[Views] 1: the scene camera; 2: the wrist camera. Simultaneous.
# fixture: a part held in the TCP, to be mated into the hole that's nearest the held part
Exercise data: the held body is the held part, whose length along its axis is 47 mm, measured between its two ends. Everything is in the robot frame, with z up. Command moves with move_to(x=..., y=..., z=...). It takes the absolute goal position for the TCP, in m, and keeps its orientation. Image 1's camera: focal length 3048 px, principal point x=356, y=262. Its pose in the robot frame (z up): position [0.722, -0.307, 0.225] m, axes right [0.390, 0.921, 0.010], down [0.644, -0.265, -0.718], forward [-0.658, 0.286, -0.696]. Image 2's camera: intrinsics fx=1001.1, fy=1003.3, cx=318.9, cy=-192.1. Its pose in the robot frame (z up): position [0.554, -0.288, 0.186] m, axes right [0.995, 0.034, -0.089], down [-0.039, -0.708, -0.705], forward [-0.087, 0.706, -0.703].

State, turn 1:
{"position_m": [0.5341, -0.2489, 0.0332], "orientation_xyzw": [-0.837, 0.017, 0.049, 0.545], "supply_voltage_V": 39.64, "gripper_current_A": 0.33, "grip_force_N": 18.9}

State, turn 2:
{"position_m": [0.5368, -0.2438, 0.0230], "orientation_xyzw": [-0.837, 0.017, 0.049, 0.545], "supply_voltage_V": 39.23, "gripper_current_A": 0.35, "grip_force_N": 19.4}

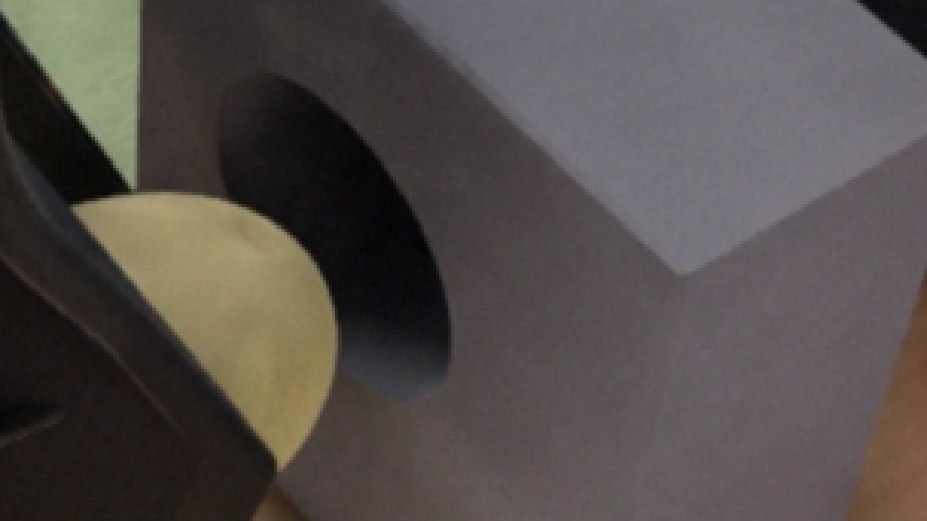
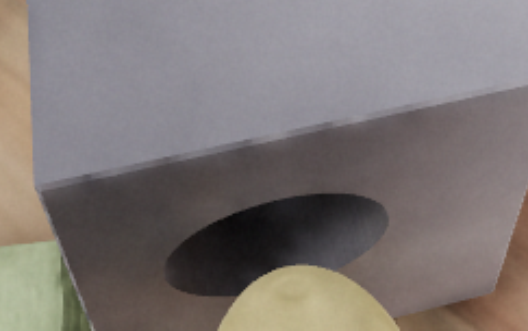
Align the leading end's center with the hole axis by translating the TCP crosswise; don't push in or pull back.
move_to(x=0.5369, y=-0.2438, z=0.0270)

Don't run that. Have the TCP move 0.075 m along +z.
move_to(x=0.5368, y=-0.2438, z=0.0980)

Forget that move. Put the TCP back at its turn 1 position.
move_to(x=0.5341, y=-0.2489, z=0.0332)
